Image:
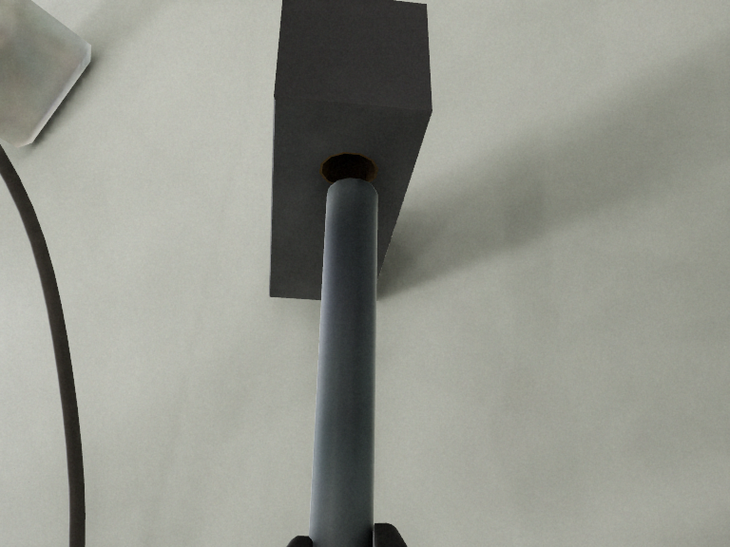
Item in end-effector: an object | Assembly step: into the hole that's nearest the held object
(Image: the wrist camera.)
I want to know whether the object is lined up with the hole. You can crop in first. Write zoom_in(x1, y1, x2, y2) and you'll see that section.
zoom_in(220, 160, 450, 390)
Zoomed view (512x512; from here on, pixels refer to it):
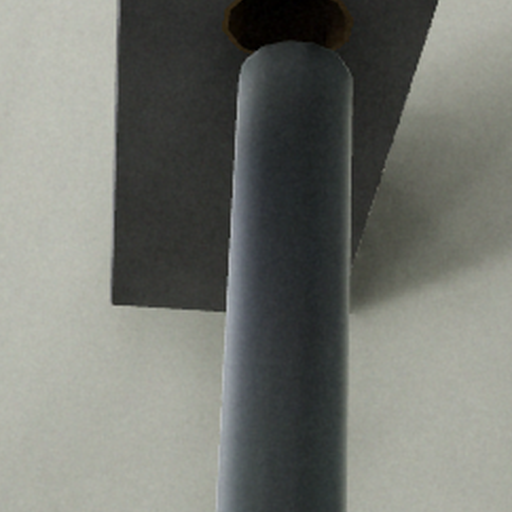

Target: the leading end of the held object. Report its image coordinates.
(295, 66)

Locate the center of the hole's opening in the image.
(287, 24)

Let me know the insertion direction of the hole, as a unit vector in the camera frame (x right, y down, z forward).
[0.01, -0.88, 0.47]

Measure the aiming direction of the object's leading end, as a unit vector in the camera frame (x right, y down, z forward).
[0.02, -0.89, 0.46]

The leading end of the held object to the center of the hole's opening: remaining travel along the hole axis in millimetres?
3 mm

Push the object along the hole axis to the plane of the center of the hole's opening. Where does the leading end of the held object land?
(296, 40)

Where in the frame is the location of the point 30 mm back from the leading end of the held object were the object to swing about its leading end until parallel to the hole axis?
(290, 381)

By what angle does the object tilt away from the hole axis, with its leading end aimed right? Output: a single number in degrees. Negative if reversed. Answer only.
+1

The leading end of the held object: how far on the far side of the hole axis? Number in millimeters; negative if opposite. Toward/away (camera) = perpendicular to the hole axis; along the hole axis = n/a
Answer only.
+2

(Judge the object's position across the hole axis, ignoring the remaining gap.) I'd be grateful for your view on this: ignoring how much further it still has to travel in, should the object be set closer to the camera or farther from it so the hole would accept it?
closer

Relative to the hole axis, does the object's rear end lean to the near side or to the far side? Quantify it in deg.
far side, 1°
